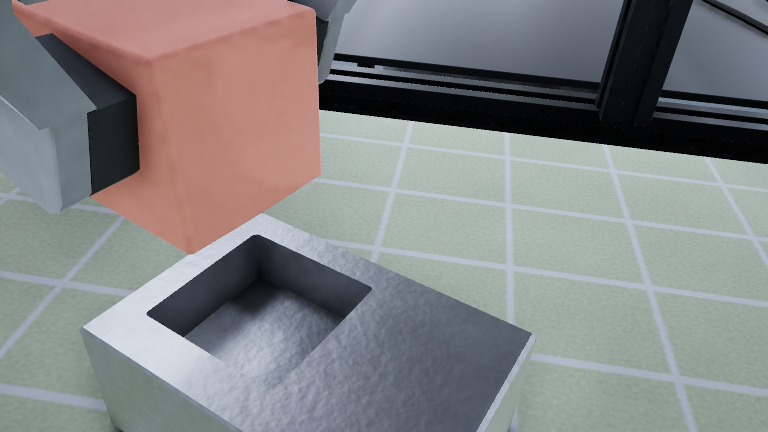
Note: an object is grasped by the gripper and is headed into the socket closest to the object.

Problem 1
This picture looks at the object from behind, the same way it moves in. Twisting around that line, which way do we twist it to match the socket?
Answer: Counterclockwise.

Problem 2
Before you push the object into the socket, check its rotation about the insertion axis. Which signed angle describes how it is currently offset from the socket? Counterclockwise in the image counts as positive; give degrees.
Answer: -2.0°

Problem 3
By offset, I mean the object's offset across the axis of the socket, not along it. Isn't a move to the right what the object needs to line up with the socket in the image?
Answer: Yes
